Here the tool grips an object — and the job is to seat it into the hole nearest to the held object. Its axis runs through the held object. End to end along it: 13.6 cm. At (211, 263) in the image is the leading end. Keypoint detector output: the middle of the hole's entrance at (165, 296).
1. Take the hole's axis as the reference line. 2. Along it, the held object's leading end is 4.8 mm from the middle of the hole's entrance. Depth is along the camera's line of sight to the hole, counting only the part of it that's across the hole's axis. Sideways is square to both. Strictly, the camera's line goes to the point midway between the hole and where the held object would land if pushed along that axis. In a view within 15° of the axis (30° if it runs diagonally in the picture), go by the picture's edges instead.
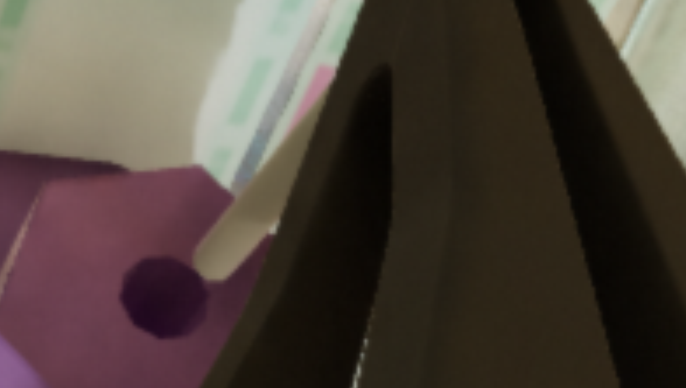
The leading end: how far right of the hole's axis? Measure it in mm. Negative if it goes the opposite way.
+2
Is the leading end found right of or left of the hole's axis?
Right
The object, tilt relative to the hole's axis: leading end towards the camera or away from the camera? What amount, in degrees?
Away, 1°
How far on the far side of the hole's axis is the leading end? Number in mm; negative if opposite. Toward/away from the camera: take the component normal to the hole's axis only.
+4
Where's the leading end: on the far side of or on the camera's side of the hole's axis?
Far side
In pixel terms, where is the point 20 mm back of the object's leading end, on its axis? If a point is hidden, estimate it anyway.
(280, 182)
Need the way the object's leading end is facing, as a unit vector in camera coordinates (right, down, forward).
[-0.51, 0.61, 0.61]
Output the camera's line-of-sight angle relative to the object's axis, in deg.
34°
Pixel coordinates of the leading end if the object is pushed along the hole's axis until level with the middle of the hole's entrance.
(197, 283)
